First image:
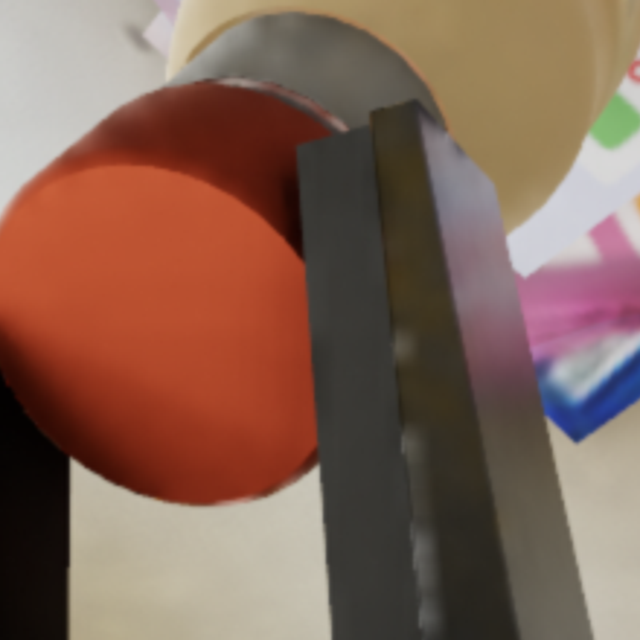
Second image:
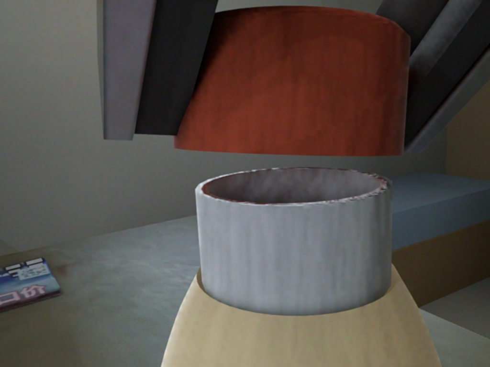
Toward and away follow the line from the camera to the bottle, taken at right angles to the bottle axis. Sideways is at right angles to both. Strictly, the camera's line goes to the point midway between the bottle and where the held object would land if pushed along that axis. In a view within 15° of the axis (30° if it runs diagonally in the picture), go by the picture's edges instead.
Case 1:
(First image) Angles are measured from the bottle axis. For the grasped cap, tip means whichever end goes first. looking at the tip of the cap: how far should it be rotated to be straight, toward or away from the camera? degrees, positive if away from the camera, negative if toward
-6.4°
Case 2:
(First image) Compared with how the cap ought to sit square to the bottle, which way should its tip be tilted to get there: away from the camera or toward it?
Toward it
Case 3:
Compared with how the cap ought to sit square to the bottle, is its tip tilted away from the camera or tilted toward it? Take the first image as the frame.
Away from the camera
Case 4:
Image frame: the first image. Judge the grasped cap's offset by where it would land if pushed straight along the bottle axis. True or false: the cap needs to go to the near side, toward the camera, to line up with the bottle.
True
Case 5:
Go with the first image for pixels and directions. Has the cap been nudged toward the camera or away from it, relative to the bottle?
Away from it
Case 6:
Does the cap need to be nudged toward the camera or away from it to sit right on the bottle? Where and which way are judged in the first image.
Toward it
